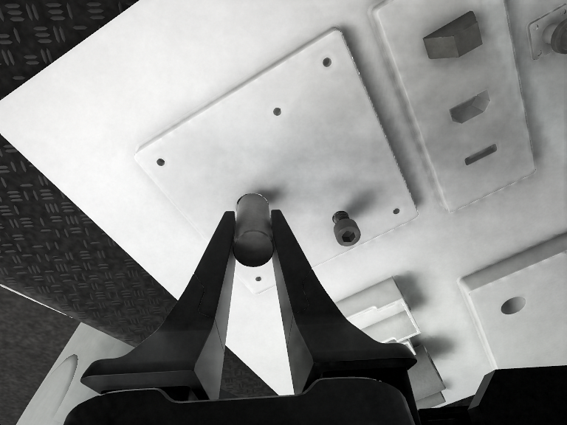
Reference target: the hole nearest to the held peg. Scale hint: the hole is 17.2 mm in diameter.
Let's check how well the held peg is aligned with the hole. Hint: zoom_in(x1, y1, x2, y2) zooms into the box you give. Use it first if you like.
zoom_in(180, 140, 340, 300)
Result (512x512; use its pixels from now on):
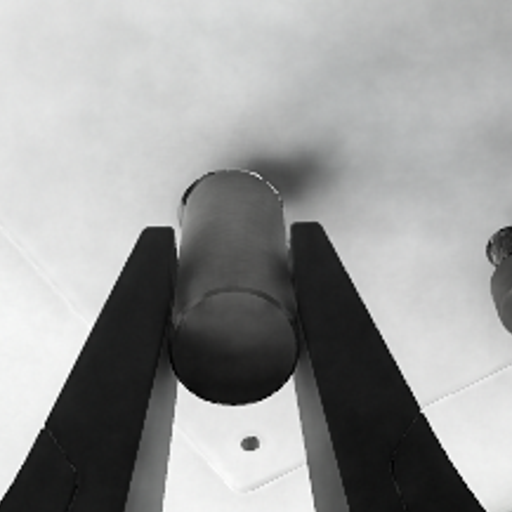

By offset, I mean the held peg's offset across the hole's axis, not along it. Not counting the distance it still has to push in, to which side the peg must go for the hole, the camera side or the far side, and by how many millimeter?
To the far side, 3.6 mm.

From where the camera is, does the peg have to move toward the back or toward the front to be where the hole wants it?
back

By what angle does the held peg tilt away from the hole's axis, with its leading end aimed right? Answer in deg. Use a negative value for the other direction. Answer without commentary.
1

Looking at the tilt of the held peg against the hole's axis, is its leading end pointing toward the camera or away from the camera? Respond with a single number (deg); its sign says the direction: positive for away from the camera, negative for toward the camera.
12

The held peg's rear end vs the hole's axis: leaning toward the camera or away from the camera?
toward

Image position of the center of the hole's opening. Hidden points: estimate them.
(231, 215)

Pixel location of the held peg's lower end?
(233, 217)

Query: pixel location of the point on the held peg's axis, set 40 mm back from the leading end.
(234, 318)

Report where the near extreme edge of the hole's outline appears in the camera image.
(229, 169)

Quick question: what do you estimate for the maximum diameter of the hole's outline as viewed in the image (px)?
104 px

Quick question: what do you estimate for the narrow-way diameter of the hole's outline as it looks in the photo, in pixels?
88 px

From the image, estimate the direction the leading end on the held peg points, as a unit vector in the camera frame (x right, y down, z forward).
[-0.08, -0.33, 0.94]

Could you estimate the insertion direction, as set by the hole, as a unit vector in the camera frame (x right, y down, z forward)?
[-0.09, -0.53, 0.84]

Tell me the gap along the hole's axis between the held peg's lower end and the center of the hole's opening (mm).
6.6 mm

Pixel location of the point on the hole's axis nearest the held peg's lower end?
(231, 236)

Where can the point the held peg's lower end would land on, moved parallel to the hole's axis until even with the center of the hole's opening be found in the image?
(232, 196)

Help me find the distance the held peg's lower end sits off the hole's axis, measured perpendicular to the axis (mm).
3.6 mm
